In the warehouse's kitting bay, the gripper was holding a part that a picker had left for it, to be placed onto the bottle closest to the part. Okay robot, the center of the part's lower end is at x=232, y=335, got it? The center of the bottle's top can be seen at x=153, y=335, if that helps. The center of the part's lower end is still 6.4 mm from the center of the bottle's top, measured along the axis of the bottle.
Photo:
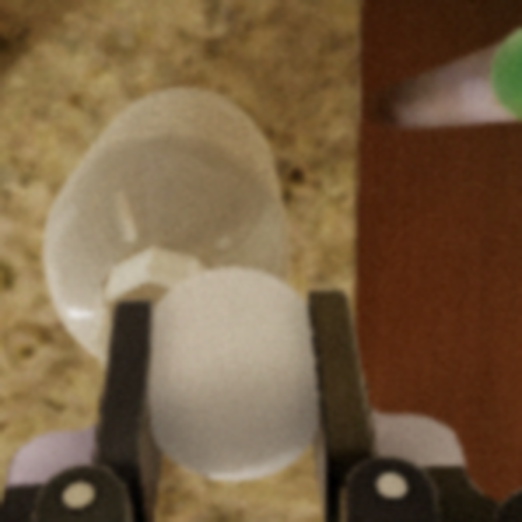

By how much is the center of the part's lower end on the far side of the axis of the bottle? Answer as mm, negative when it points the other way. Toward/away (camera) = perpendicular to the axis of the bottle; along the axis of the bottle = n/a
-3.6
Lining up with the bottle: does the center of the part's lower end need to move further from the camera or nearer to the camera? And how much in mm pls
further, 3.6 mm
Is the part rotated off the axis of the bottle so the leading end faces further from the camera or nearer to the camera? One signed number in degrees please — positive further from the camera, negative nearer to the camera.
-17.0
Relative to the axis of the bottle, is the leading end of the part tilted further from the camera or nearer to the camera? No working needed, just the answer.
nearer
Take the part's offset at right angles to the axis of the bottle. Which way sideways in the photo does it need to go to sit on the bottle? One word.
left
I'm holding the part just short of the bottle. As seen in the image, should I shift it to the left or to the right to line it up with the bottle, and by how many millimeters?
To the left, 13.8 mm
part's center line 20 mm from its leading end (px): x=233, y=415
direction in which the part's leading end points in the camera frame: [-0.01, -0.45, 0.89]
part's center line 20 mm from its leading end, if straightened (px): x=233, y=382
